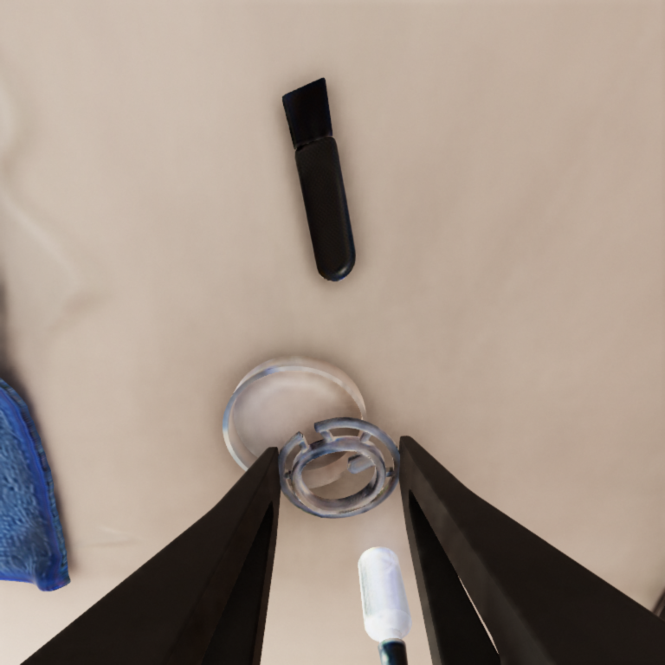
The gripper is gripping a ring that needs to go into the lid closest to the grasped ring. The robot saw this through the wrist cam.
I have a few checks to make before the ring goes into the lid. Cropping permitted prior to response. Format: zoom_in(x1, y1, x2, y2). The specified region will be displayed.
zoom_in(60, 240, 460, 640)
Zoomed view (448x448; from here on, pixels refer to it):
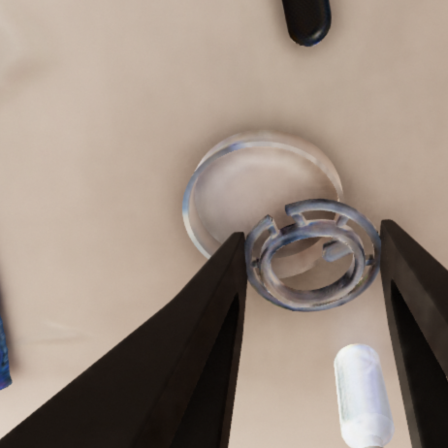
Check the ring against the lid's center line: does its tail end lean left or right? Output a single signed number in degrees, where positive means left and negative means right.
-1
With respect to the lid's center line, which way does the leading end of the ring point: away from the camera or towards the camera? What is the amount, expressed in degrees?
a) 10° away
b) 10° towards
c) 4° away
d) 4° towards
d
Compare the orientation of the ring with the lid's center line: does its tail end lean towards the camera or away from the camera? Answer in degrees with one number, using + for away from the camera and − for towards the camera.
4
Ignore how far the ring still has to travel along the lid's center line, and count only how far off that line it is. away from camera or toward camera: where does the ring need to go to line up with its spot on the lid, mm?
toward camera, 6 mm
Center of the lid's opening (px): (264, 215)
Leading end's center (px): (310, 255)
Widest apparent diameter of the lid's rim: 153 px
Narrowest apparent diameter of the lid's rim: 128 px
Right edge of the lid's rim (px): (341, 219)
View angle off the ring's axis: 45°
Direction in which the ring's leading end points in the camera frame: [-0.01, -0.41, 0.91]
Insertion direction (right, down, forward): [0.00, -0.34, 0.94]
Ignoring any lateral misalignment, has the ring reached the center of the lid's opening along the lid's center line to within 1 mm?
No
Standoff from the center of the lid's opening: 9 mm
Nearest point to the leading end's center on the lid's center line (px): (261, 234)
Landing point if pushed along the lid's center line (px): (309, 234)
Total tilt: 4°
